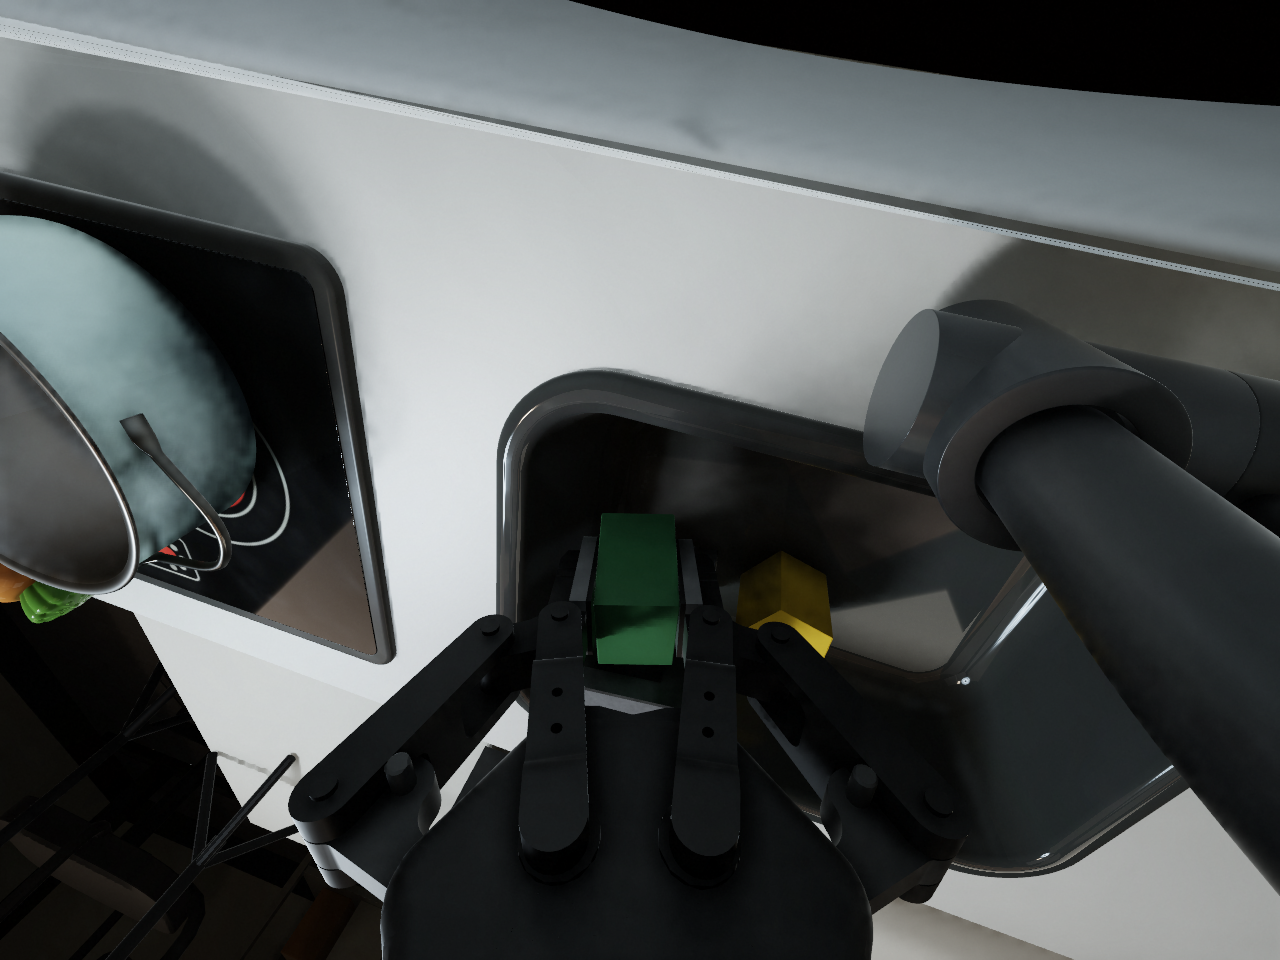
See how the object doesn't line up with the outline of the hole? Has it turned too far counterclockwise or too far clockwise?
counterclockwise
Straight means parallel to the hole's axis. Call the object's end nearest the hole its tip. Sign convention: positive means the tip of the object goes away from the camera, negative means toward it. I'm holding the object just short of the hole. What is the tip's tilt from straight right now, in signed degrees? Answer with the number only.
11.8
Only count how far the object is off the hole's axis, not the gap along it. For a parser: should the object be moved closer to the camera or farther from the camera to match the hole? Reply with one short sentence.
It should be moved farther from the camera.
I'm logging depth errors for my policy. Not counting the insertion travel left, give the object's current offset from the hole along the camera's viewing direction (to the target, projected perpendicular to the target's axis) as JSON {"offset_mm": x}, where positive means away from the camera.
{"offset_mm": -1.9}
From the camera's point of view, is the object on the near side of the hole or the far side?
The near side.
